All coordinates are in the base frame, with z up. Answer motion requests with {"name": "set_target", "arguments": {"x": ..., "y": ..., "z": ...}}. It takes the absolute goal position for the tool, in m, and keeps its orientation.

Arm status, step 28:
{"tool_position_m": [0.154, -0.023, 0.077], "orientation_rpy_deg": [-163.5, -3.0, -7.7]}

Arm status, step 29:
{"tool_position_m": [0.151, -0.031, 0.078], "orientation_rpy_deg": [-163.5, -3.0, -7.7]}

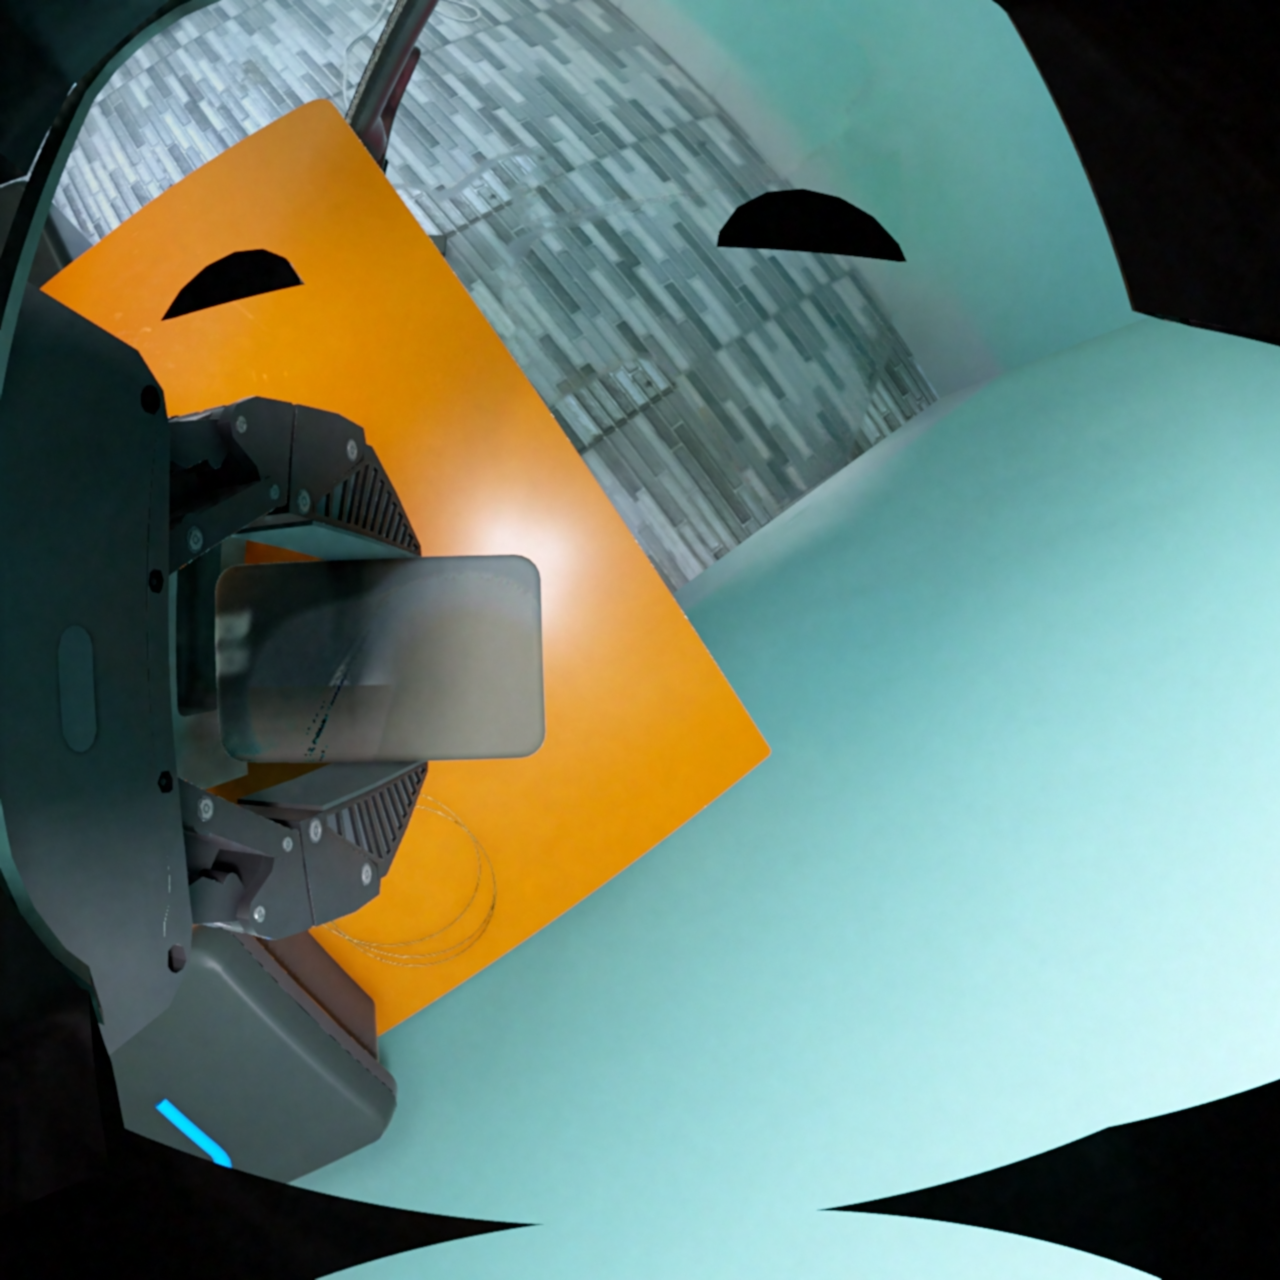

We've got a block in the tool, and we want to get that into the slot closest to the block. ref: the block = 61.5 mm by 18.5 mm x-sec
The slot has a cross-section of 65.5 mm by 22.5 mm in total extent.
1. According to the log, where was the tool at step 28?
[0.154, -0.023, 0.077]
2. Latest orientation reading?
[-163.5, -3.0, -7.7]
